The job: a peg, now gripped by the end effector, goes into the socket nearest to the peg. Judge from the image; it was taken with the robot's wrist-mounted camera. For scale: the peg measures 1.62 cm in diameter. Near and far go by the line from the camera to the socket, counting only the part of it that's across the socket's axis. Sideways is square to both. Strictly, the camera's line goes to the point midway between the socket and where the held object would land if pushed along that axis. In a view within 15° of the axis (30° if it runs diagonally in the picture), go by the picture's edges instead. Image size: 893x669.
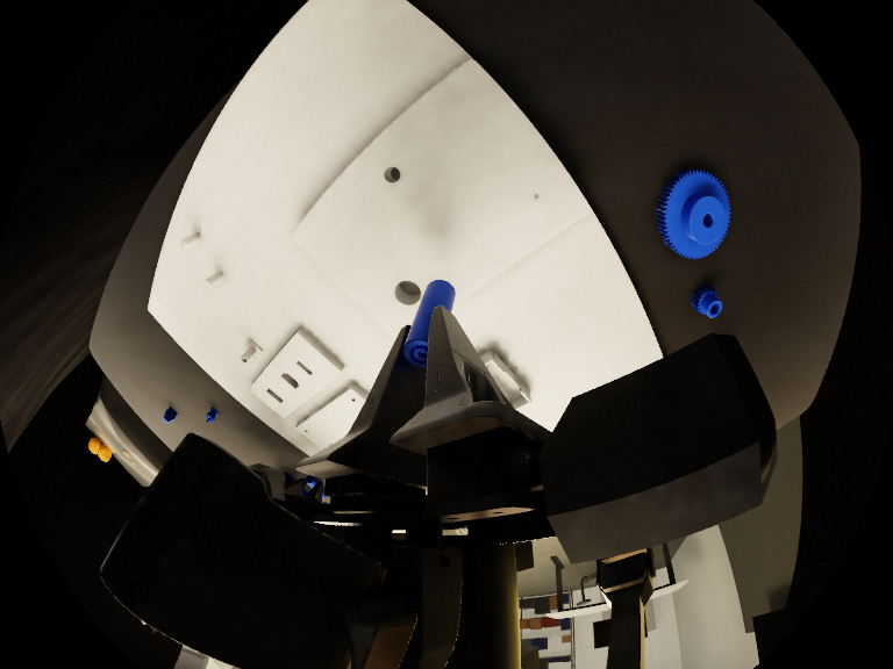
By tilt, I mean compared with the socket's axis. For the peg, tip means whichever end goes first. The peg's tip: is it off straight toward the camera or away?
Toward, by 6.4°.

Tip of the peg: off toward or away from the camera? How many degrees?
Toward, 6.4°

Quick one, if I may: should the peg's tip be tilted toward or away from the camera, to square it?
Away

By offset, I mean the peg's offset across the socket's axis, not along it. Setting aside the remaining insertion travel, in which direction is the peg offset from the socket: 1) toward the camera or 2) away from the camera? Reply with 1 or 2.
1

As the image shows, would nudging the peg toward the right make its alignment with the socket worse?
Yes
